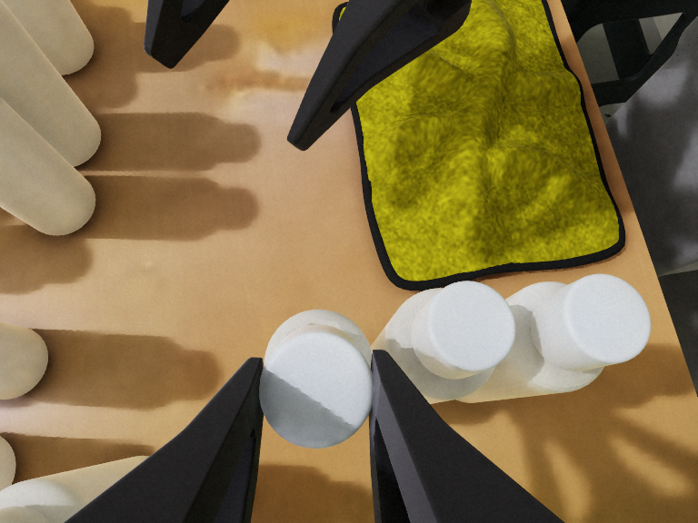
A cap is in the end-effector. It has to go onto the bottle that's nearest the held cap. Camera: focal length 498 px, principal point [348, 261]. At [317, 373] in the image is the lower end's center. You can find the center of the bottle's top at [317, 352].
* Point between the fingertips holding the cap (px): [317, 373]
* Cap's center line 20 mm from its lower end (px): [317, 388]
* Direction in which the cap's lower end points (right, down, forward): [-0.05, 0.06, 1.00]
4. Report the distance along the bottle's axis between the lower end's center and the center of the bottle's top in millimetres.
Can't tell exactly when looking along the axis: about 0 to 15 mm. A side view would settle it.
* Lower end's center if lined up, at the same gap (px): [317, 349]
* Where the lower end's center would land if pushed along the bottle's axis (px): [318, 375]
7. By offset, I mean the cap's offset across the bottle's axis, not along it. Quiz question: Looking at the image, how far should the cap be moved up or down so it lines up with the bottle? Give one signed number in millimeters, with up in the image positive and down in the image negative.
+6 mm
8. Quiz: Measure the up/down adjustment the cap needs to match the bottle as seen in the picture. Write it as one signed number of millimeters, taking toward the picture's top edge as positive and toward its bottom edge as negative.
+6 mm
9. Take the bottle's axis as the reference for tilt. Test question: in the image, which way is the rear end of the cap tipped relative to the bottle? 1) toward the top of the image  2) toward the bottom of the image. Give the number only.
2
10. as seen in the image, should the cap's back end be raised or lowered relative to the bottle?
it should be raised.
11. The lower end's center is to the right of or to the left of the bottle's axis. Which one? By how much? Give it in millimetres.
0 mm
